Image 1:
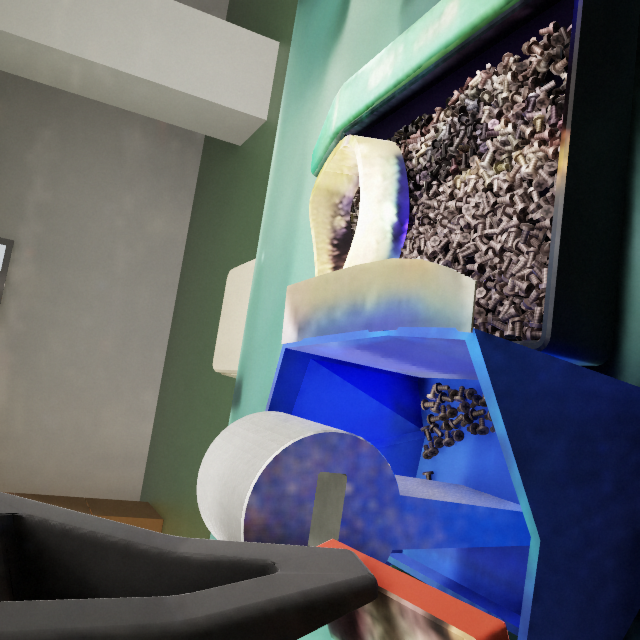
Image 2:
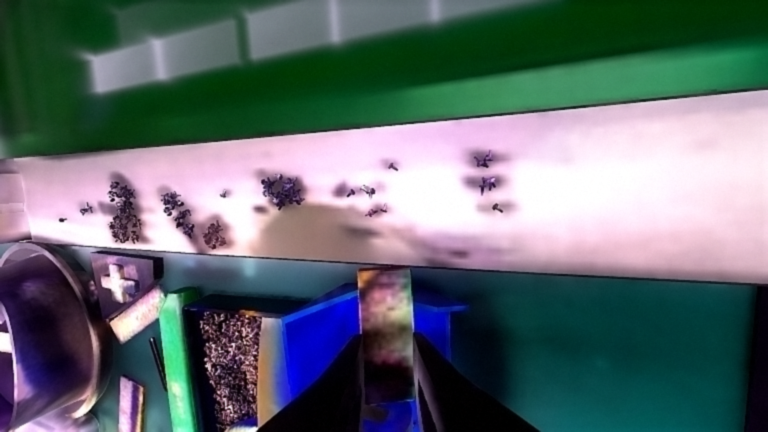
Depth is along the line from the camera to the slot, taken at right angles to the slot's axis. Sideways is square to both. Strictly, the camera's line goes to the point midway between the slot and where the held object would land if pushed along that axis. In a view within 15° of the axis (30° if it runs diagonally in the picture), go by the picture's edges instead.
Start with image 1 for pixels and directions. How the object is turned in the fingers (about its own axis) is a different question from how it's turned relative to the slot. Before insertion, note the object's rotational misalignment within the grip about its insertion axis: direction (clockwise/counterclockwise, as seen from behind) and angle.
Counterclockwise, 6°
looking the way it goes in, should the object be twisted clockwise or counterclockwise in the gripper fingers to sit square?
clockwise
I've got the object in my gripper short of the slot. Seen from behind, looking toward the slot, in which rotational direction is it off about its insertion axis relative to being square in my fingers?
Counter-clockwise
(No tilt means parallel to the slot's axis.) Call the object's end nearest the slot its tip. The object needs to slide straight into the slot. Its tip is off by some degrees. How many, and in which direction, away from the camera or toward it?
2 degrees, toward the camera.
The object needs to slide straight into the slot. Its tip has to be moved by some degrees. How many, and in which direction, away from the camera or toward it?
2 degrees, away from the camera.
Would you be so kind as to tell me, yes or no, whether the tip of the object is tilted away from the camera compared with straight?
No
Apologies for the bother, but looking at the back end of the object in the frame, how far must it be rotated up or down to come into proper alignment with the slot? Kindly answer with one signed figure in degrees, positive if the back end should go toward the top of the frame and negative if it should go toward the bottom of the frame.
-4°
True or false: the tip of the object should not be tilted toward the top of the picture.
False
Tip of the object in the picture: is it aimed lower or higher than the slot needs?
lower
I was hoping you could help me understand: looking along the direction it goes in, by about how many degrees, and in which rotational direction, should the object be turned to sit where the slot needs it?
24° clockwise
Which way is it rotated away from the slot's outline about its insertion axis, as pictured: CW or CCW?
CCW
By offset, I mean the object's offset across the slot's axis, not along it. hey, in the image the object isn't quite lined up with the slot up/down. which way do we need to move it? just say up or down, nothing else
up
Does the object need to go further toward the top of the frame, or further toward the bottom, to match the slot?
Further toward the top
